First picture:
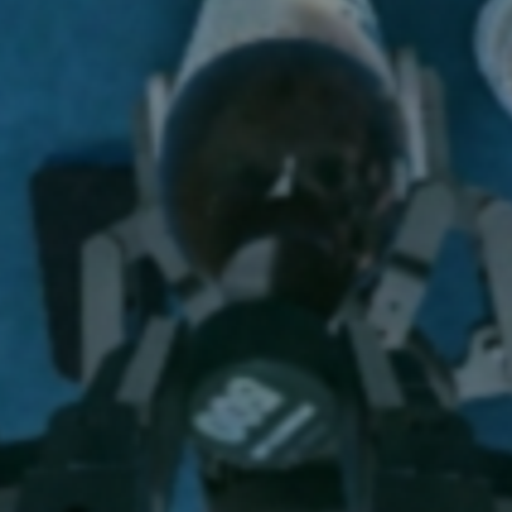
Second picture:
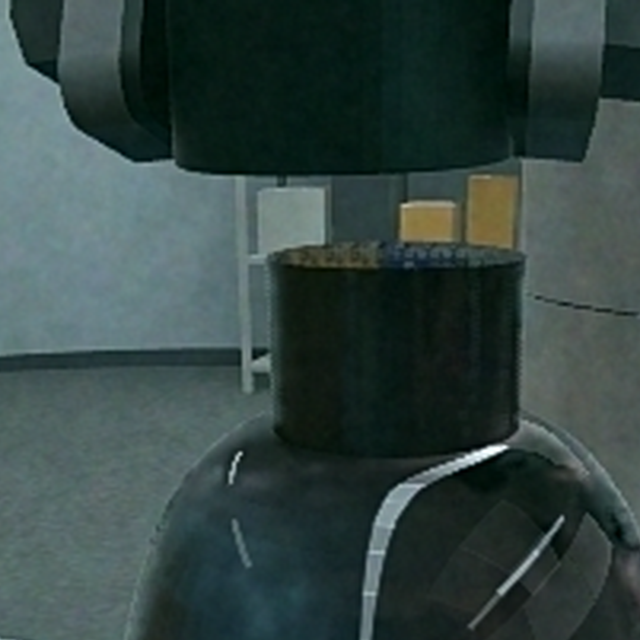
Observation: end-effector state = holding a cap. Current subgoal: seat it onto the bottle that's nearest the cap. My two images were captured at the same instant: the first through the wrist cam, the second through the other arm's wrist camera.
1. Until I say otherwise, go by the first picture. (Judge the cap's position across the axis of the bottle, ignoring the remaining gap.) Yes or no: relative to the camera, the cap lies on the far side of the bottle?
Yes
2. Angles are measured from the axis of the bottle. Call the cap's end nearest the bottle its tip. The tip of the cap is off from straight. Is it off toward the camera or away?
toward
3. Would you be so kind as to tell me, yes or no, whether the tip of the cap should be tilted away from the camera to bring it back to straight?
Yes
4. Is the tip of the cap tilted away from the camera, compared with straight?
No
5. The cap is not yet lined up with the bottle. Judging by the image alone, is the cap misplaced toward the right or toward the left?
Toward the left
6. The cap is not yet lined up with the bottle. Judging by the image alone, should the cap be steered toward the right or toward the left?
Toward the right
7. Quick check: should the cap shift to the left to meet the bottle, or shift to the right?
It should shift to the right.
